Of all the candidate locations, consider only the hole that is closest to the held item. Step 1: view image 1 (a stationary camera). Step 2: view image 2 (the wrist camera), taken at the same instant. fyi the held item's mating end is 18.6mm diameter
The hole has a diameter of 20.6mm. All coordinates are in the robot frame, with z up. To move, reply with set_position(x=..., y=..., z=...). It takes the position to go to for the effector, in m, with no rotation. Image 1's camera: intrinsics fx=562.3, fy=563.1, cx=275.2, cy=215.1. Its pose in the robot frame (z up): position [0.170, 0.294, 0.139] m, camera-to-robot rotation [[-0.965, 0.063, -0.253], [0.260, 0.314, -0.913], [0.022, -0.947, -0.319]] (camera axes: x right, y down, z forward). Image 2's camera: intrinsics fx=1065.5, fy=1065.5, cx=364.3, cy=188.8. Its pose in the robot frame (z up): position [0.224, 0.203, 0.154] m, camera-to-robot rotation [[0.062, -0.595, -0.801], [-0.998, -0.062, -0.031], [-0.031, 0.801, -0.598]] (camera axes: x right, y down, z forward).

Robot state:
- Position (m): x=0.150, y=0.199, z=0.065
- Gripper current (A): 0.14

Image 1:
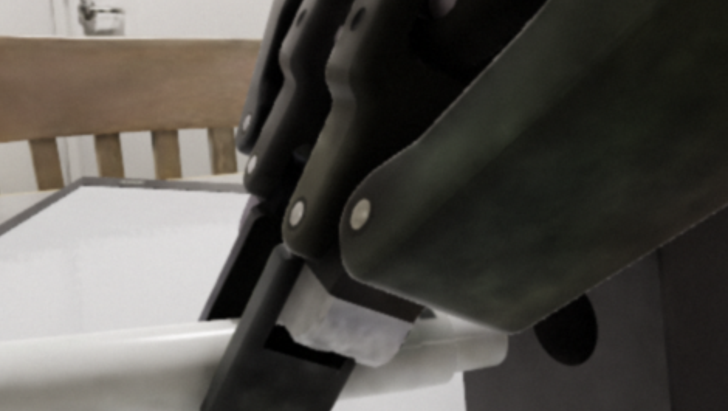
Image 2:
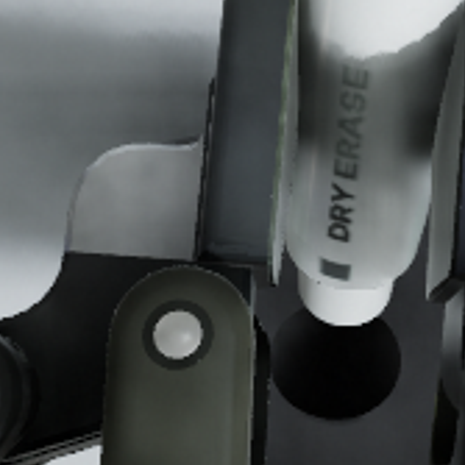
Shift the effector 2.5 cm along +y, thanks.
set_position(x=0.150, y=0.224, z=0.065)
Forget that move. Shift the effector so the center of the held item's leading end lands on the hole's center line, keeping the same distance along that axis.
set_position(x=0.150, y=0.200, z=0.067)
